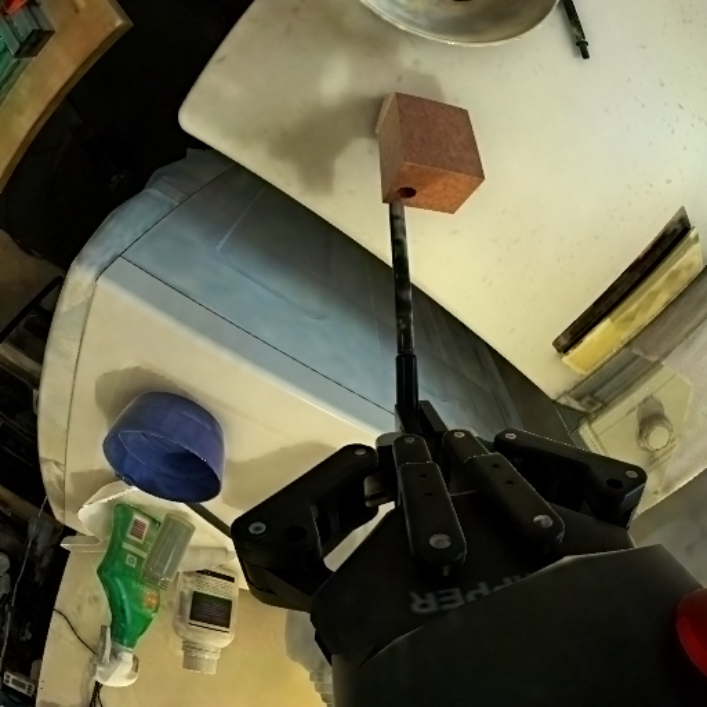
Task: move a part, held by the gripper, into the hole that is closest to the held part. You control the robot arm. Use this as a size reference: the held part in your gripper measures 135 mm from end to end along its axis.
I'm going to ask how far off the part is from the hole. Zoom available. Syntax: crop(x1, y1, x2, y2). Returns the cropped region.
crop(330, 150, 470, 290)
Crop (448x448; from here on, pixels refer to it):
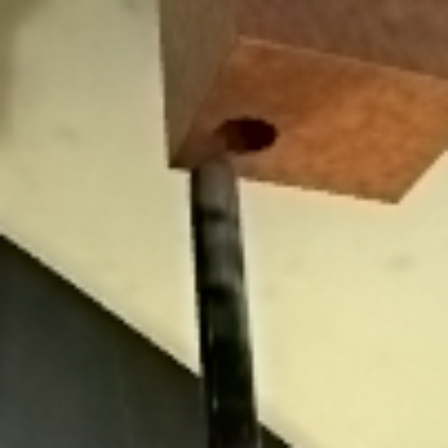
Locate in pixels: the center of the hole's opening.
(245, 136)
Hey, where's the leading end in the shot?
(211, 169)
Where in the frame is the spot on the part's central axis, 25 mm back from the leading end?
(222, 297)
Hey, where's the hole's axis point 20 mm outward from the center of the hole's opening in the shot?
(254, 235)
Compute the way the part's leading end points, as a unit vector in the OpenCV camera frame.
[-0.02, -0.99, 0.16]
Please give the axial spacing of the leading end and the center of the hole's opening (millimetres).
3.9
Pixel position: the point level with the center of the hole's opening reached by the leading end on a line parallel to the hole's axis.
(210, 151)
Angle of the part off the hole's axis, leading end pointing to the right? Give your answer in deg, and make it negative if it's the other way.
-0.7
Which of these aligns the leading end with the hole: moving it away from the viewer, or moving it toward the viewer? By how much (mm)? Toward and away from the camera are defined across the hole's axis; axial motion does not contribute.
4.1 mm toward
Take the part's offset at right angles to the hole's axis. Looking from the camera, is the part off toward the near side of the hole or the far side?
Far side
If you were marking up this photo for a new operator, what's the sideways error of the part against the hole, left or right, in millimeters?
Left, 6.1 mm
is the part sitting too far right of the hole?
no
